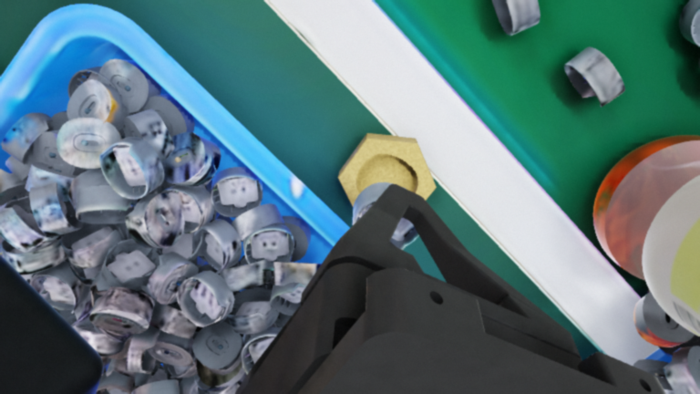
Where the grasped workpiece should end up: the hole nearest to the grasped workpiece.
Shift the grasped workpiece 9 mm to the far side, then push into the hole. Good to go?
Not yet. Swing the grasped workpiece's back end 12 degrees to the near side, pivoting on its leading end. Then make that move, and guide it straight in.
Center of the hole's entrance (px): [386, 182]
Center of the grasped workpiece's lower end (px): [387, 210]
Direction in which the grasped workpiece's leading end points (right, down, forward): [0.03, -0.53, 0.85]
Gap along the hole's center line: 62 mm
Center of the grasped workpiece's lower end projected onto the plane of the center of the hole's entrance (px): [385, 166]
